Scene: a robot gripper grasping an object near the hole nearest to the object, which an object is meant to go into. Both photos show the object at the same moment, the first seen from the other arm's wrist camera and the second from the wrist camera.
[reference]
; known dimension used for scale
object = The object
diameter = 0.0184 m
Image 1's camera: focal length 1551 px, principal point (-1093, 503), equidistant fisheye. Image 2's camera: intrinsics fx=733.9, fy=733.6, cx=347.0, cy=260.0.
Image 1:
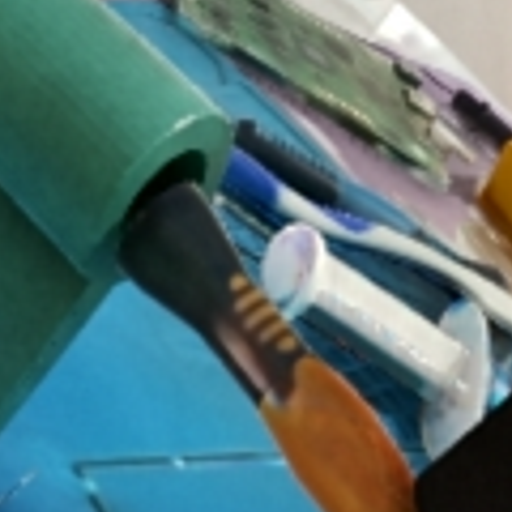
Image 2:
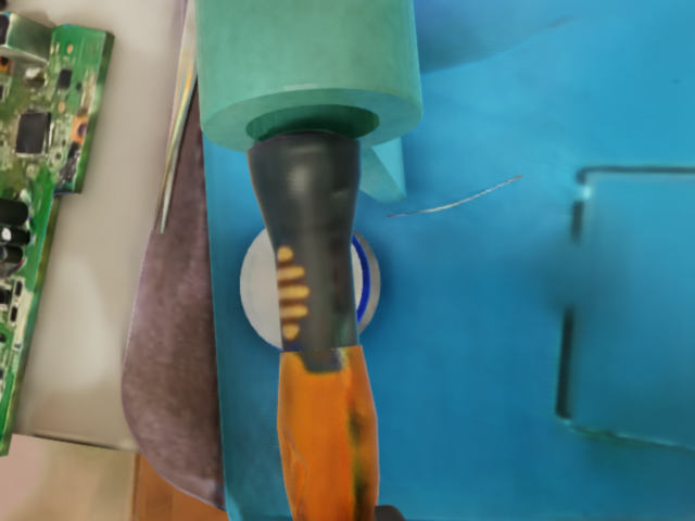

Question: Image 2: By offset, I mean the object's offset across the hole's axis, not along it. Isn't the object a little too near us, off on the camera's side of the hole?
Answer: No
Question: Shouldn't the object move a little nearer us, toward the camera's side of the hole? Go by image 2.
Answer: Yes
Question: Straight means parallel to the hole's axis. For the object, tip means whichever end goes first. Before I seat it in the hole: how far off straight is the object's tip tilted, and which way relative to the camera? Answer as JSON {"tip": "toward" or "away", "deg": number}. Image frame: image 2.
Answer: {"tip": "toward", "deg": 2}
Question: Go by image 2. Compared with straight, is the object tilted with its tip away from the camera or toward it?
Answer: It's tilted with its tip toward the camera.
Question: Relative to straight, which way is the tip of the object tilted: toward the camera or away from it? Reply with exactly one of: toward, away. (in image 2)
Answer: toward
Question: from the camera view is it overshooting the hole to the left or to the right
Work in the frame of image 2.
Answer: to the left
